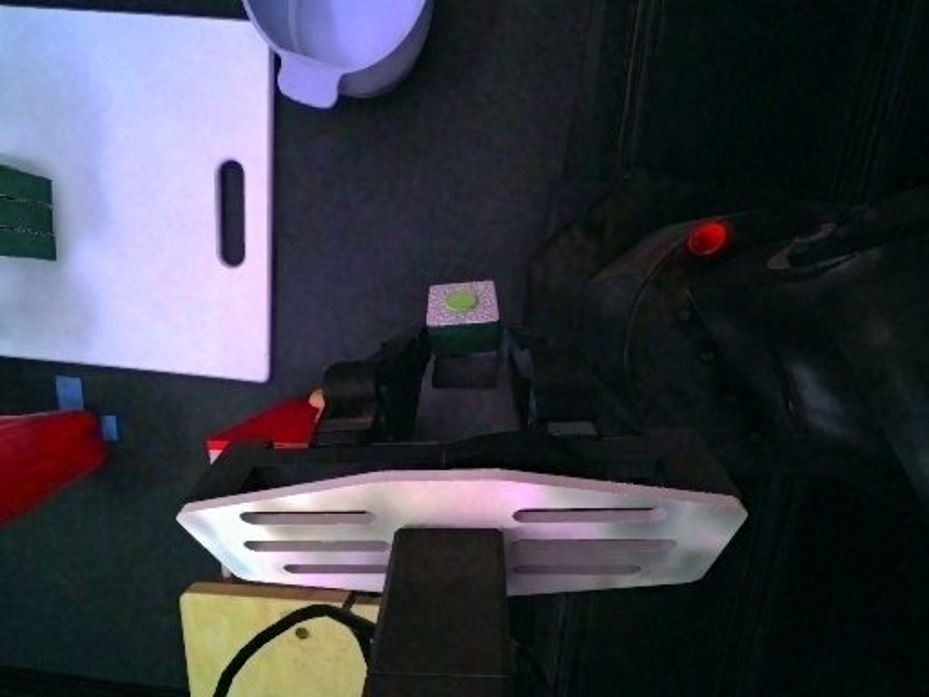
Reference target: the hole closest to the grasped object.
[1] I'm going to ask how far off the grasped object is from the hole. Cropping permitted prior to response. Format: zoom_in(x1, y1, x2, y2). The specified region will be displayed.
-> zoom_in(380, 230, 570, 420)
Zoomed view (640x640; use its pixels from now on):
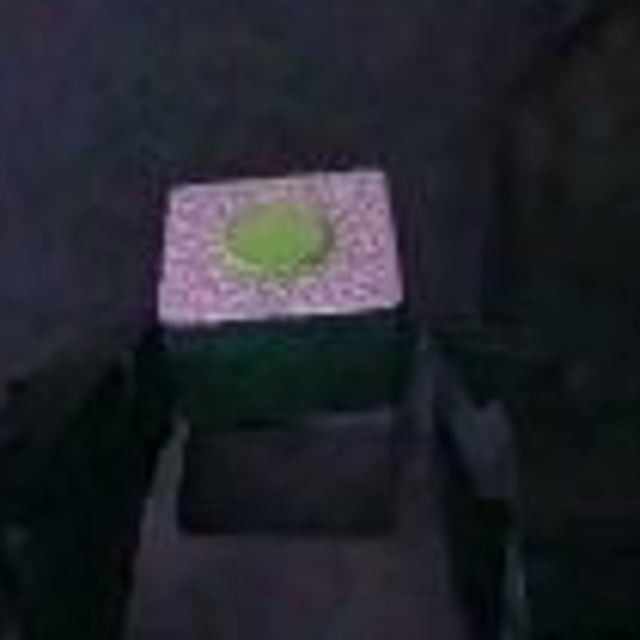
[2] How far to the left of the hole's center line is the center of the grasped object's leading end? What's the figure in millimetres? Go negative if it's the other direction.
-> -0.7
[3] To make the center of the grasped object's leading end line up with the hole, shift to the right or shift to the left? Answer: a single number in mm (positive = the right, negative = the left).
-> -0.7
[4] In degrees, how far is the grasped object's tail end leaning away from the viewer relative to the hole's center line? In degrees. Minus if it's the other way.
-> 0
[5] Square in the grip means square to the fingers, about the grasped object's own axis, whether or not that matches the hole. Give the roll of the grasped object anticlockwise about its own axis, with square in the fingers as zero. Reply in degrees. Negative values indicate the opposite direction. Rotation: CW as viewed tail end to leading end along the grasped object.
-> +2
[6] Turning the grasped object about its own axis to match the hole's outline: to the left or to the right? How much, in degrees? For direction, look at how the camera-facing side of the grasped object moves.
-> 3° left
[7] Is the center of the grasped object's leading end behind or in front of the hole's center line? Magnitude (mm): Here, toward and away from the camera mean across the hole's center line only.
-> 3.3 mm in front
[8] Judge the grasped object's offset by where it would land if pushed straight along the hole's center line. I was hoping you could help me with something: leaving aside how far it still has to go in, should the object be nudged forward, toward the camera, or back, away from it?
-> back
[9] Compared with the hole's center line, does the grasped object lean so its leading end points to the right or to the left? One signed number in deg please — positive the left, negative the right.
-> -3
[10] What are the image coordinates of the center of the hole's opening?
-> [290, 453]
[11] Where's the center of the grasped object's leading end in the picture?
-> [290, 343]
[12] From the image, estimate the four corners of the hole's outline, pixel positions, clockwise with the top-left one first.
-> [194, 380], [393, 380], [402, 538], [171, 537]
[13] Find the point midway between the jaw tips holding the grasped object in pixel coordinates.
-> [290, 324]
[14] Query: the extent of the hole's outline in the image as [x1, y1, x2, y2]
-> [171, 380, 402, 538]
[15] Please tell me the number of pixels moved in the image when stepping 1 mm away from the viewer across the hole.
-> 3.7
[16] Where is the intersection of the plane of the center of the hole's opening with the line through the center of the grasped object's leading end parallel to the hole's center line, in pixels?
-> [294, 465]
